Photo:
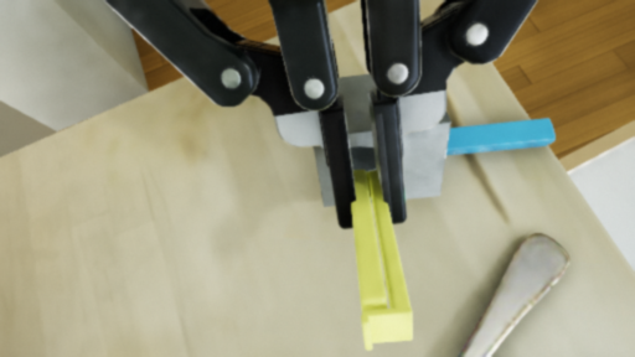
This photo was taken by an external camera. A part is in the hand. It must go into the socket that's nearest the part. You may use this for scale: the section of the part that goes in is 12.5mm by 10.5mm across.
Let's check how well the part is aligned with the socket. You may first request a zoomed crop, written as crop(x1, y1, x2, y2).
crop(230, 70, 480, 320)
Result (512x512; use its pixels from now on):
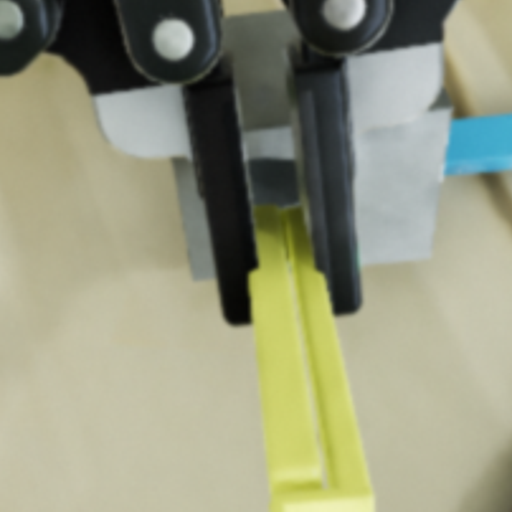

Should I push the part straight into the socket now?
Not yet. Swing the part's tail end 8° farther from the camera, pivoting on its leading end. Shift the part 7 mm farther from the camera. Then guide it straight in.

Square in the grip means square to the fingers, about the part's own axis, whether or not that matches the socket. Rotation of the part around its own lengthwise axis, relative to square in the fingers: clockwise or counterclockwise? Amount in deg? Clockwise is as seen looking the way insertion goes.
1° clockwise

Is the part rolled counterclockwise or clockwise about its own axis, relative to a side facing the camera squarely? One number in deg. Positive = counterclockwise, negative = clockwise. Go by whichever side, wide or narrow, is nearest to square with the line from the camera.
-3
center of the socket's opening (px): (268, 185)
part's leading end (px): (277, 228)
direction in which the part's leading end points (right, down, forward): [0.01, -0.58, 0.81]
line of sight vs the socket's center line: 41°
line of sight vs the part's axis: 36°

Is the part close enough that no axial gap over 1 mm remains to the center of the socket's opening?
no
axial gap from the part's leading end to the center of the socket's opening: 19 mm
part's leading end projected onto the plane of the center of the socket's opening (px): (266, 156)
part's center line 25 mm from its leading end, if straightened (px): (296, 353)
